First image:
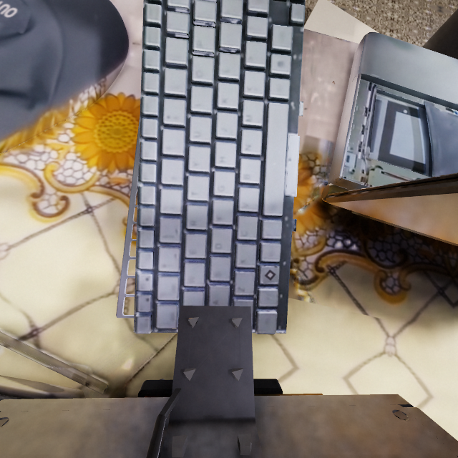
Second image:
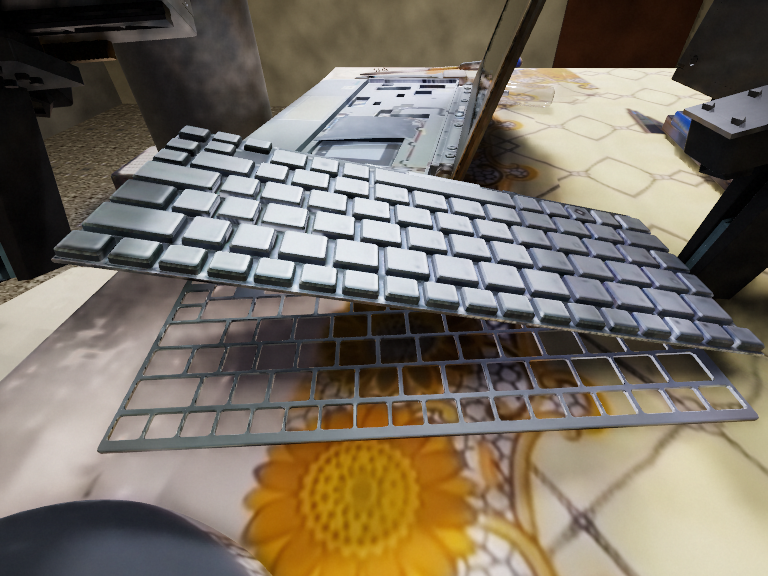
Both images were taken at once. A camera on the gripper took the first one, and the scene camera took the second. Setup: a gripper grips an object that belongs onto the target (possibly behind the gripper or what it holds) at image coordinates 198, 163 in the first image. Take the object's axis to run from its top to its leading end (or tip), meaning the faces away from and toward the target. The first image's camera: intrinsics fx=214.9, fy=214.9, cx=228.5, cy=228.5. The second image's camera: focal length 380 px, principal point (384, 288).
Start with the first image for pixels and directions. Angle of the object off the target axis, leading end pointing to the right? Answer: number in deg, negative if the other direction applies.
1

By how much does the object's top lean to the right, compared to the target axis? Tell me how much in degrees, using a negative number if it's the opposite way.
-1

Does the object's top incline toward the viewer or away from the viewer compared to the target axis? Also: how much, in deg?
Toward, 14°

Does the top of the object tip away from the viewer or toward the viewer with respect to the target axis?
Toward

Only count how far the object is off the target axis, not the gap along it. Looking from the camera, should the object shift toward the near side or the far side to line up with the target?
Far side

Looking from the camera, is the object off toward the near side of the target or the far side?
Near side

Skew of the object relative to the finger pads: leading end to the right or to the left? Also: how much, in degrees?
Can't tell exactly from this view: probably between 10° left and 27° right. A closer look or another angle would help.

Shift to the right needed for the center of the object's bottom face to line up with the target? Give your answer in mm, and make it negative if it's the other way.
-18

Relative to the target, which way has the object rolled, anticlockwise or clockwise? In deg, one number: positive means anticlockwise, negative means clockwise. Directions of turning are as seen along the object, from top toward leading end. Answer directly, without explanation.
0

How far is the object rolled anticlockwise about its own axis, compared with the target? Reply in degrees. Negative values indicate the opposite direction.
0

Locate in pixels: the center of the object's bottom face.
(222, 148)

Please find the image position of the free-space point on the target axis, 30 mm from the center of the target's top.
(196, 143)

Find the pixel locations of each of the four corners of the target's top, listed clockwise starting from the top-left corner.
(148, 39), (259, 50), (262, 319), (114, 318)

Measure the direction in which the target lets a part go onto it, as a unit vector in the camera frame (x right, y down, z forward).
[-0.08, 0.20, 0.98]

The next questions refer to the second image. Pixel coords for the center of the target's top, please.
(415, 328)

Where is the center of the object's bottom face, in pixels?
(440, 230)

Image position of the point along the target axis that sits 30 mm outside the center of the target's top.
(417, 283)

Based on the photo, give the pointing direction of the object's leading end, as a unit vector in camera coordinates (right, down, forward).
[-0.21, 0.73, 0.65]

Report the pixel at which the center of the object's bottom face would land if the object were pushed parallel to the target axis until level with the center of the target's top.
(435, 301)

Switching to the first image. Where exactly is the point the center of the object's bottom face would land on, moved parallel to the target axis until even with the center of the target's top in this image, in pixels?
(219, 176)

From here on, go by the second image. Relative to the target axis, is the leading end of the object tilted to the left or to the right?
Left

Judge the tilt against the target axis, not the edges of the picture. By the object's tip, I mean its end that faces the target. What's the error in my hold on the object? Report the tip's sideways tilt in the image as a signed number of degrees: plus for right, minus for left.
-14°
